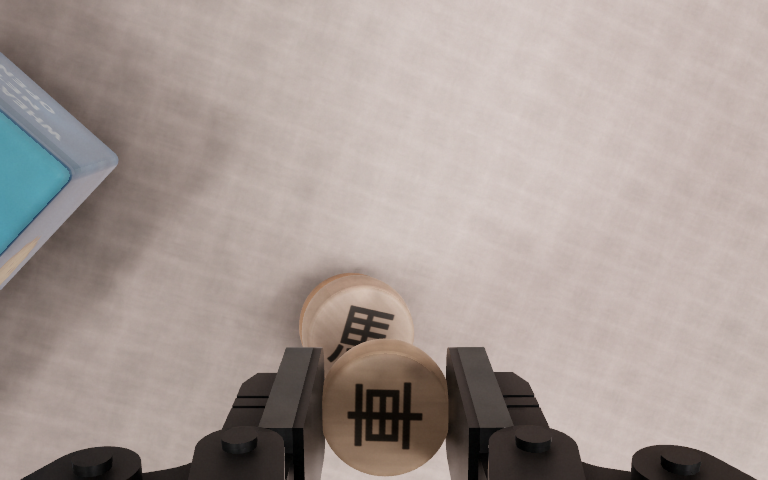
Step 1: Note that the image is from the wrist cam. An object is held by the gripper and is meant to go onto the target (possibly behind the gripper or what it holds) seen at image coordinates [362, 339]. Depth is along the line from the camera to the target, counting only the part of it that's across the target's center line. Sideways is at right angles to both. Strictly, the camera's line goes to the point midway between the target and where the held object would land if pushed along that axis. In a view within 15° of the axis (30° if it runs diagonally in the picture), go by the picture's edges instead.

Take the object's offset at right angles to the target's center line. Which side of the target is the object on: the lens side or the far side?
the far side

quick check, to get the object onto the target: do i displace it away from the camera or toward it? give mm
toward the camera, 4 mm

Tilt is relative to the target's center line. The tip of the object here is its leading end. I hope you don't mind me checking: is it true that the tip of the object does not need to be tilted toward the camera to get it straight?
No

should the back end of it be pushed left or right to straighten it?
right
